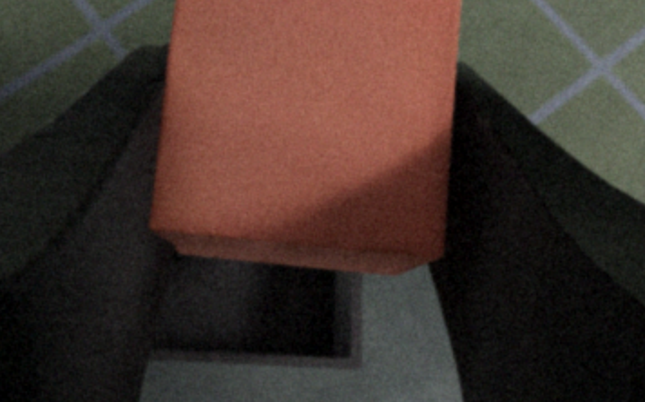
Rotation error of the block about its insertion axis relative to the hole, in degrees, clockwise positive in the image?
+3
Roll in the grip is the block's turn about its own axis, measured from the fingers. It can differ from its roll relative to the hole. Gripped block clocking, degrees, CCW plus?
-2°
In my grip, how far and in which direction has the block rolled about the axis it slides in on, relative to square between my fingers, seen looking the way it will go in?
2° clockwise
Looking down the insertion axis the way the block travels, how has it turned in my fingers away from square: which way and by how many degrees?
Clockwise, 2 degrees
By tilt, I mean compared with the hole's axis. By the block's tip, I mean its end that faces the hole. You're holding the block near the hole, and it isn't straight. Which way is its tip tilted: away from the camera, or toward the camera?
away
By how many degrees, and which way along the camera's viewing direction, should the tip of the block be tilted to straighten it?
9° toward the camera
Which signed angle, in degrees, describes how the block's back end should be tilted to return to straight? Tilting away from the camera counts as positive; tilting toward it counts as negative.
+9°
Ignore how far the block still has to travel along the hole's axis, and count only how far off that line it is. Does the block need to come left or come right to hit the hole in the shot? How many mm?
Left, 3.9 mm
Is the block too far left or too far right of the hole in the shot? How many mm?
Right, 3.9 mm
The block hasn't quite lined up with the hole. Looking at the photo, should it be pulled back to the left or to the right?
It should be pulled back to the left.
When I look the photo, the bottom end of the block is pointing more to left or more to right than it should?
right
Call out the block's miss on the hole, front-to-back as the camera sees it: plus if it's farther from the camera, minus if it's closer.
+12.8 mm
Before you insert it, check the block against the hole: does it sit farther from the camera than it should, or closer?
Farther
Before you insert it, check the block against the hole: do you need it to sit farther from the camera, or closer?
Closer
